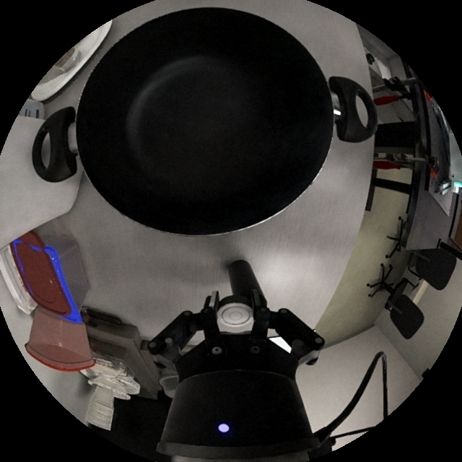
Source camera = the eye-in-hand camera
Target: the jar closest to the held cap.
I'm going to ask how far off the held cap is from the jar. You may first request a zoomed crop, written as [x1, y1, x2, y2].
[170, 240, 280, 350]
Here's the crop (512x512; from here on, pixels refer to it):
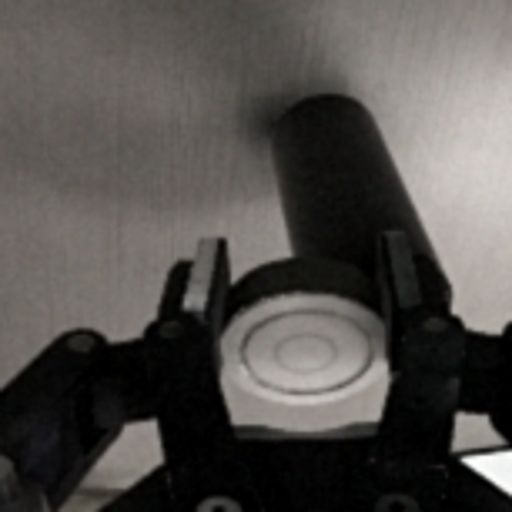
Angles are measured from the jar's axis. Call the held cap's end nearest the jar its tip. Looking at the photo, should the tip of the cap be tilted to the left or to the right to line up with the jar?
To the left.
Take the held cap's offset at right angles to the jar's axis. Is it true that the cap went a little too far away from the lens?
No
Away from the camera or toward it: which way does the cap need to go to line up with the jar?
away
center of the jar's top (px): (382, 314)
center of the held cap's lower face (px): (304, 315)
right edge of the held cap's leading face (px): (386, 300)
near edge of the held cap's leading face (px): (286, 258)
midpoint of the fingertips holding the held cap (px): (303, 260)
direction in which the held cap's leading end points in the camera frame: [-0.01, -0.36, 0.93]
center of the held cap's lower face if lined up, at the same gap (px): (390, 341)
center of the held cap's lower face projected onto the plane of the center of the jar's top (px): (298, 288)
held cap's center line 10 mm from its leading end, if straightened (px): (310, 345)
